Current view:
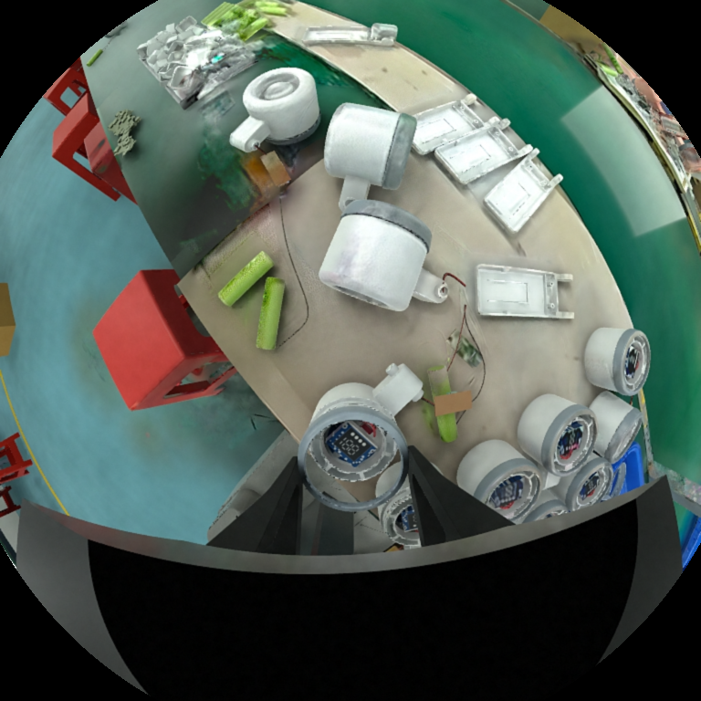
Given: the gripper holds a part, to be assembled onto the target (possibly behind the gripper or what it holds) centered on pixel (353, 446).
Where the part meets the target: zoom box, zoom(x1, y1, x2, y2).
zoom(240, 350, 430, 540)
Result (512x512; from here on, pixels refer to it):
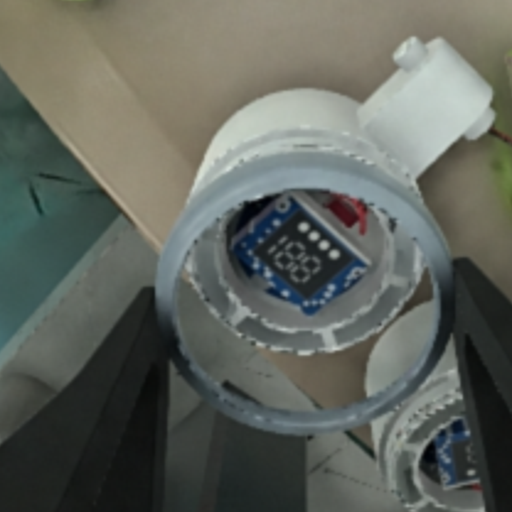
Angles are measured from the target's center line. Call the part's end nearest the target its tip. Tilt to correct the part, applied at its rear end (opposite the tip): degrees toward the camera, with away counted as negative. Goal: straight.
-6°
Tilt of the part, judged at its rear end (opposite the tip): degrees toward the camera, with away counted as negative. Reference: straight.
6°
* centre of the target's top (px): [304, 260]
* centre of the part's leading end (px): [305, 293]
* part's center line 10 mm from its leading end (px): [305, 312]
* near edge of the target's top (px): [304, 149]
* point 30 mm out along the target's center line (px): [304, 328]
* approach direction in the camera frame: [0.01, -0.10, 1.00]
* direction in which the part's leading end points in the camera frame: [0.00, 0.01, 1.00]
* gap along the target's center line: 15.3 mm
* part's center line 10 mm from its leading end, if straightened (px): [305, 317]
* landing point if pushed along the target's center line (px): [305, 261]
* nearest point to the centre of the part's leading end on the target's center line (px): [304, 291]
